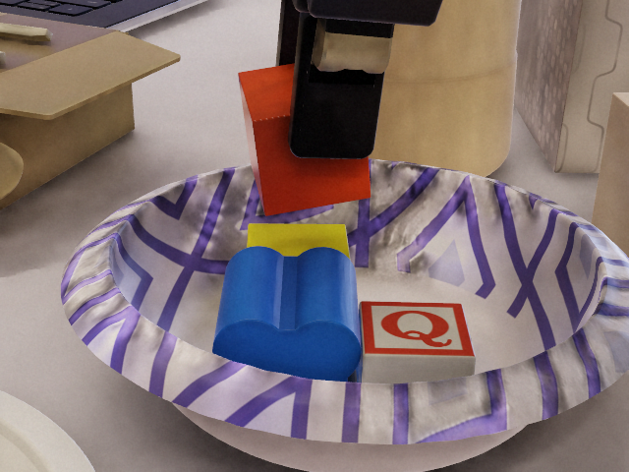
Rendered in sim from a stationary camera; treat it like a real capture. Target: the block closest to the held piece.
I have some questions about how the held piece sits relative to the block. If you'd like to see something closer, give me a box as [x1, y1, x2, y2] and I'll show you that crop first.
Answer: [180, 70, 420, 310]
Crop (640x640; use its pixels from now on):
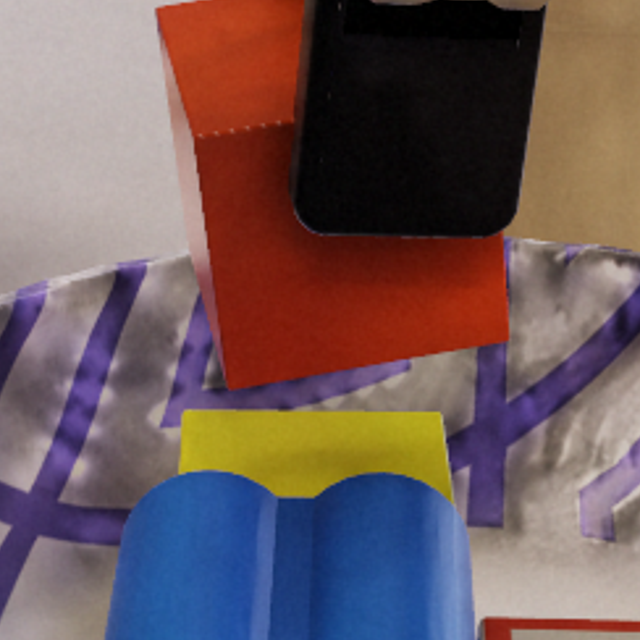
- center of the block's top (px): (315, 465)
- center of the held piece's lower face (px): (343, 293)
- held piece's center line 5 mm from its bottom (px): (339, 252)
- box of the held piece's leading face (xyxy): [187, 202, 511, 392]
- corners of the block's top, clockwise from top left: (180, 407), (443, 408), (461, 529), (174, 528)
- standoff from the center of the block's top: 19.7 mm
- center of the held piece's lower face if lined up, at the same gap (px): (318, 295)
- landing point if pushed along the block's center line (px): (340, 463)

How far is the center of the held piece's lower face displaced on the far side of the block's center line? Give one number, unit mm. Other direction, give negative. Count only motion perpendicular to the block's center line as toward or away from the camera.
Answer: 0.6

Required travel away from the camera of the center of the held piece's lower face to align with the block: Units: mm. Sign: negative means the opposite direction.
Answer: -0.6

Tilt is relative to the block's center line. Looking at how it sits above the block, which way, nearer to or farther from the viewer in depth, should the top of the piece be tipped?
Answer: Away from the viewer

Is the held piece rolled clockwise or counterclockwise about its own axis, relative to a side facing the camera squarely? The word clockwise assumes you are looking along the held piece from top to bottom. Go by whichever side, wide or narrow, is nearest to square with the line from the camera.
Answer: counterclockwise

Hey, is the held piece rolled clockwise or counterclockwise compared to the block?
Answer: counterclockwise

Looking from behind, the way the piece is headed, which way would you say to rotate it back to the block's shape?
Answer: Clockwise.

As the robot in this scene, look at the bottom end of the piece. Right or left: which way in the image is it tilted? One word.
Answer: right

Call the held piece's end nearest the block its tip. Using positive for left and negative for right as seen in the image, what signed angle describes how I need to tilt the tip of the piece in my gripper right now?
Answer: 6°
